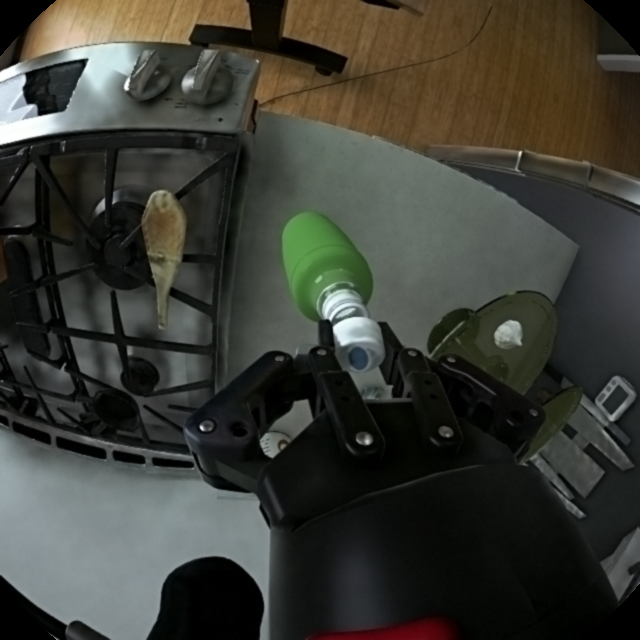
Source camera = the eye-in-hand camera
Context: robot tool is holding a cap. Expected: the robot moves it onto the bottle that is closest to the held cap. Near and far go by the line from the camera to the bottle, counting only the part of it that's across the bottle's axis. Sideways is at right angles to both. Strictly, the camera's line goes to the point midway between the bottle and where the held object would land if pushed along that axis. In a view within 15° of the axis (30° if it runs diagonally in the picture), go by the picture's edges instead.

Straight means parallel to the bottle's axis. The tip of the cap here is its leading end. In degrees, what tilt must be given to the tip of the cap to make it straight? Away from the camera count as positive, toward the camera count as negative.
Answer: +7°
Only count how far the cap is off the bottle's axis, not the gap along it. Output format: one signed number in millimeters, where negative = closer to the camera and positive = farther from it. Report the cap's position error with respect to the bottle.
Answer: -2
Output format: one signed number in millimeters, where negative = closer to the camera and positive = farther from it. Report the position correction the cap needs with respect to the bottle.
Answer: 2
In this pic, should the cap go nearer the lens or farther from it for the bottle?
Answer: Farther
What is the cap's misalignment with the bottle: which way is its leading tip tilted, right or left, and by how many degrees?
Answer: Right, 12 degrees
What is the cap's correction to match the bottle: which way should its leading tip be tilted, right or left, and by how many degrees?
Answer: Left, 12 degrees
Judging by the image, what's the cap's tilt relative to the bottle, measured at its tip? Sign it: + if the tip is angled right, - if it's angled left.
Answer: 12°
